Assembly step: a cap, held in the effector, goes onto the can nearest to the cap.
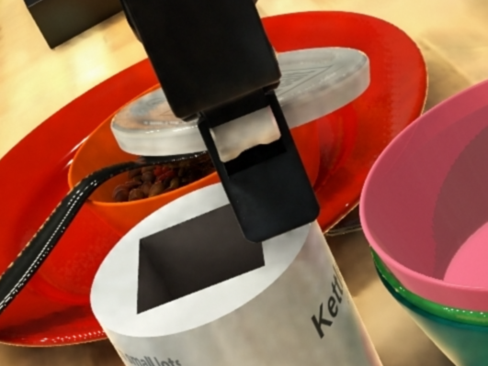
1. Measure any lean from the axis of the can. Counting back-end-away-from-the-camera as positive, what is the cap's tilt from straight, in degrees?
12.0 degrees
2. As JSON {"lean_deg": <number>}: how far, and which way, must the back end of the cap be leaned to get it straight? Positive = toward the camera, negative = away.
{"lean_deg": 12.0}
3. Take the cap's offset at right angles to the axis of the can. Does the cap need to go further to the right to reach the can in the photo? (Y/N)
N
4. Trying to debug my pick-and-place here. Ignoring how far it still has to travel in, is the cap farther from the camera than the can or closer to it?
Farther
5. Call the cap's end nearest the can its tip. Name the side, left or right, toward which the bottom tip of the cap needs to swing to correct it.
right
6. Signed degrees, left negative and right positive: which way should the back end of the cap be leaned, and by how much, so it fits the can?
-11.5°
